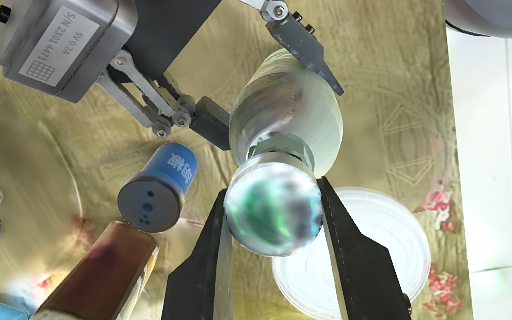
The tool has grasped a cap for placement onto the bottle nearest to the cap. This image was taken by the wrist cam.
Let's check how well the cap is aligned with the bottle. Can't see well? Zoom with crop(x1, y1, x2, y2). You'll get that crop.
crop(200, 120, 370, 290)
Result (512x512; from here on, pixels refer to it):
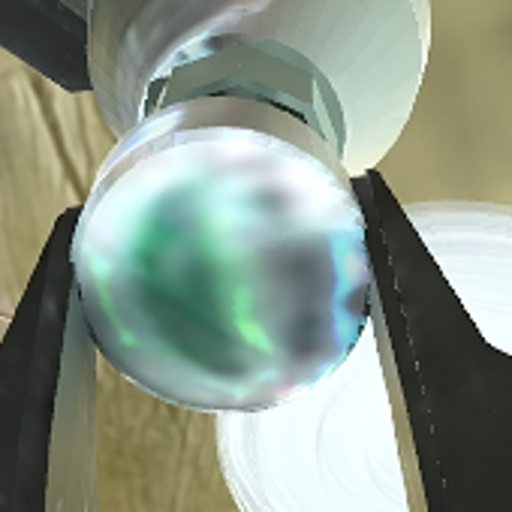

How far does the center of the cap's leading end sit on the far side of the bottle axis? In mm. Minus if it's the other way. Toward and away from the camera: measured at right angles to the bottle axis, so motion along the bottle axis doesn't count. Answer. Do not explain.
0

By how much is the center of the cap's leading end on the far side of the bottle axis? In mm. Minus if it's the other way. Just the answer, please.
0

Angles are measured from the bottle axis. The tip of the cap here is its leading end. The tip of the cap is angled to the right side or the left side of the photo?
It is angled to the left side.

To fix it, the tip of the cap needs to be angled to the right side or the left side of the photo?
It needs to be angled to the right side.

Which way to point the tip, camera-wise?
Toward the camera.

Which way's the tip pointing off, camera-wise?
Away from the camera.

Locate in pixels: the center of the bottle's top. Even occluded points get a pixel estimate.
(235,170)

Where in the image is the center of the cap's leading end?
(223,228)

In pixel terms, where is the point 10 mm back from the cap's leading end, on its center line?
(223,263)

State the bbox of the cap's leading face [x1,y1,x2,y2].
[88, 95, 360, 353]

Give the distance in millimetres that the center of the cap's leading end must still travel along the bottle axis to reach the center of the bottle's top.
16 mm

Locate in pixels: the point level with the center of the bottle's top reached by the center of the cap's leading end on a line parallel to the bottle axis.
(231,166)

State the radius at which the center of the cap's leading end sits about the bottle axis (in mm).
1 mm
